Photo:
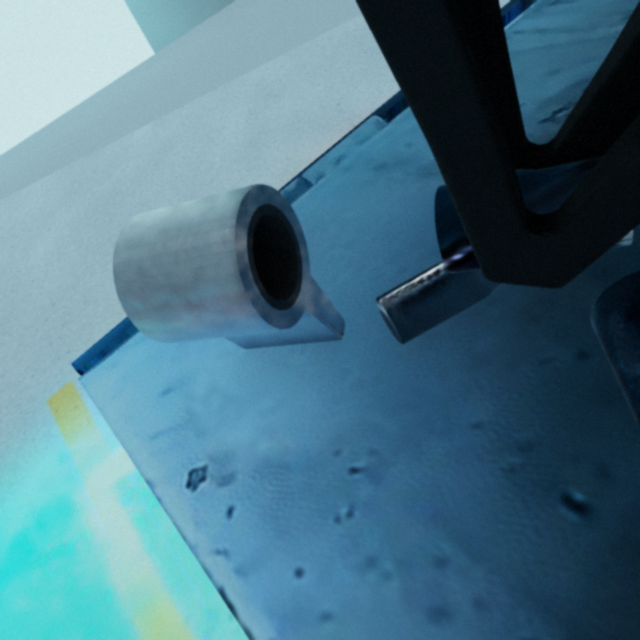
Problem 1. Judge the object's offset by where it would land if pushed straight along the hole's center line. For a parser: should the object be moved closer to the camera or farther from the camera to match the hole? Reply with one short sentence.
It should be moved farther from the camera.
